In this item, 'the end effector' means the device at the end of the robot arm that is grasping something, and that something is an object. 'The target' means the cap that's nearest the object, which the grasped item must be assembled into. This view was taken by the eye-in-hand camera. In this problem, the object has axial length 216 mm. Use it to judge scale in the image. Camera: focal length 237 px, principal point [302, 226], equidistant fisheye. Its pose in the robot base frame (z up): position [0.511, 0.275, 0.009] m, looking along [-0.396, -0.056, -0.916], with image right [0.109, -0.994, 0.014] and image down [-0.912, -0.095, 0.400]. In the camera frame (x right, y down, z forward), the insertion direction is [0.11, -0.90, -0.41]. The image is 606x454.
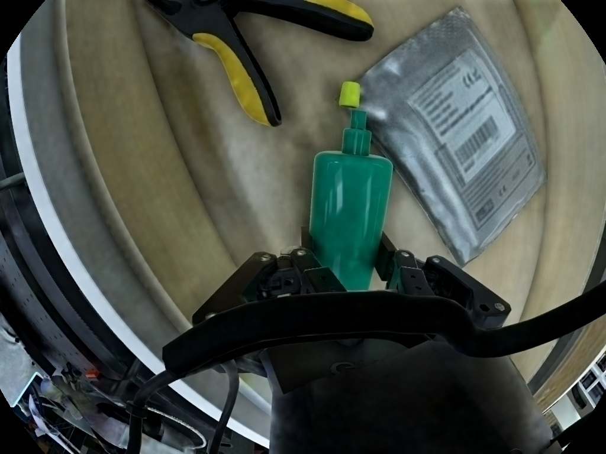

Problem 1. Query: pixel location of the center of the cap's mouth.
[348, 106]

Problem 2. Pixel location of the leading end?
[358, 111]

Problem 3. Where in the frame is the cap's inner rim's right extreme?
[356, 107]

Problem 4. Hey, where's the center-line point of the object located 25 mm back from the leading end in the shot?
[355, 153]

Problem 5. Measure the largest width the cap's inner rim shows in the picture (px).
17 px

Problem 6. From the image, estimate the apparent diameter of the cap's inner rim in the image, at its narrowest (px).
2 px

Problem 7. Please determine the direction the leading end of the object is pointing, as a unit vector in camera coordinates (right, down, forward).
[0.05, -0.91, -0.40]

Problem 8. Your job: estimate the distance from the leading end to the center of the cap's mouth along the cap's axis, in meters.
0.0023 m

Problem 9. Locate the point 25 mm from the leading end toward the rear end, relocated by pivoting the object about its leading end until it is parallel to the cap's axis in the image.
[352, 153]

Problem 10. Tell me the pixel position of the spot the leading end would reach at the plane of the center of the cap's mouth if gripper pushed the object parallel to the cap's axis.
[359, 107]

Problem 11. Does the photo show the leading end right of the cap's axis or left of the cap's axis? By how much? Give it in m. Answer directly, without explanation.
right, 0.0062 m

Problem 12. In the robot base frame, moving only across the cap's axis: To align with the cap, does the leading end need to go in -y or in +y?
+y

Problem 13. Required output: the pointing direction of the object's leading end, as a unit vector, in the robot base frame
[1.00, 0.06, 0.01]

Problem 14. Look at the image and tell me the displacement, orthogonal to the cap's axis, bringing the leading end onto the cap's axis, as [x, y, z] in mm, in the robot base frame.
[0.1, 5.2, -5.6]

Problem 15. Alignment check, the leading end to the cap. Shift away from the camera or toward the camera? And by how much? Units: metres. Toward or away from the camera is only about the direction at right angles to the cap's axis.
Unclear from this view: probably between 0.0040 m toward and 0.0200 m away. I'd look again from closer, or from another side.

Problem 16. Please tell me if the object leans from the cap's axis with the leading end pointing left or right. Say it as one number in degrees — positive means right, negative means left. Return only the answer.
-4

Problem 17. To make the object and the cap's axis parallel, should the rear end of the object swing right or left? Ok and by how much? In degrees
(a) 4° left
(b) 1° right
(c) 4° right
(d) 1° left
a
